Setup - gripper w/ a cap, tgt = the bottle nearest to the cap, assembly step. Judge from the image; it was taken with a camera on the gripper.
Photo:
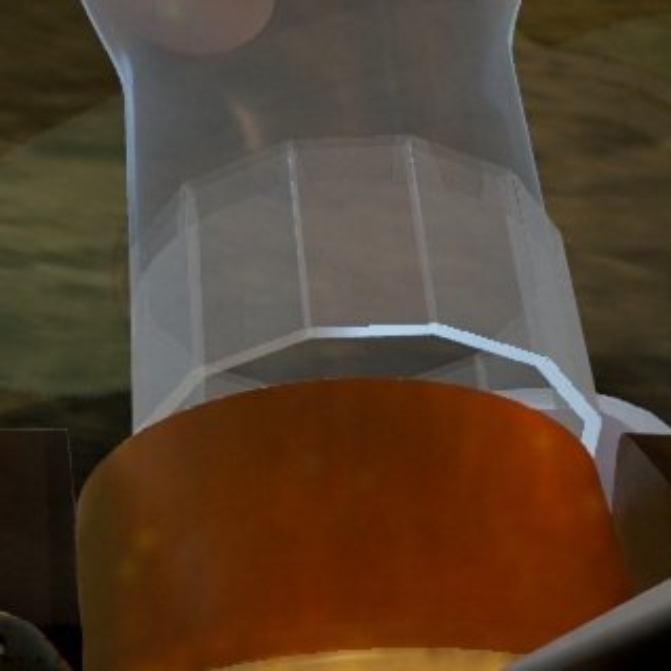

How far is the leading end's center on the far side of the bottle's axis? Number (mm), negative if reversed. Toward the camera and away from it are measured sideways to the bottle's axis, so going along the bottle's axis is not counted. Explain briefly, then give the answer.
Leading end at [335, 508], bottle at [364, 459]
Gap along the axis ≈ 3.5 mm
Pushed straight on, it lands at [331, 473]
Its miss has a component of 11.3 px further from the camera
Scale that way ≈ 6.14 px/mm
Offset = 11.3 / 6.14 = 1.8 mm
Answer: 1.8
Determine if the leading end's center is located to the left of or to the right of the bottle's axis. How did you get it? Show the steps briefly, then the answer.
Leading end at [335, 508], bottle at [364, 459]
Gap along the axis ≈ 3.5 mm
Pushed straight on, it lands at [331, 473]
Its miss has a component of 34.4 px to the left
Scale that way ≈ 11.47 px/mm
Offset = 34.4 / 11.47 = 3.0 mm
Answer: Left
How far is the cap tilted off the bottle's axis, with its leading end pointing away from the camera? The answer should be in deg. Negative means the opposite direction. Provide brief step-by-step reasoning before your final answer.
If it were straight, the cap would be seen about 59° from end-on
It's seen about 64° from end-on
Its rear end leans 64 - 59 = 5° further from the camera, so its leading end points nearer to the camera
Answer: -5
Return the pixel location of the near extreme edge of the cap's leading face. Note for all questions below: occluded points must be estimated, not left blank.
[319, 376]
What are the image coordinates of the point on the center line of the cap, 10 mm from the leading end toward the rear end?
[347, 617]
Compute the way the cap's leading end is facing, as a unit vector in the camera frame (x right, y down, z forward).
[-0.01, -0.77, 0.64]
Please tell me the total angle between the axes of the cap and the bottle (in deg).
4 deg
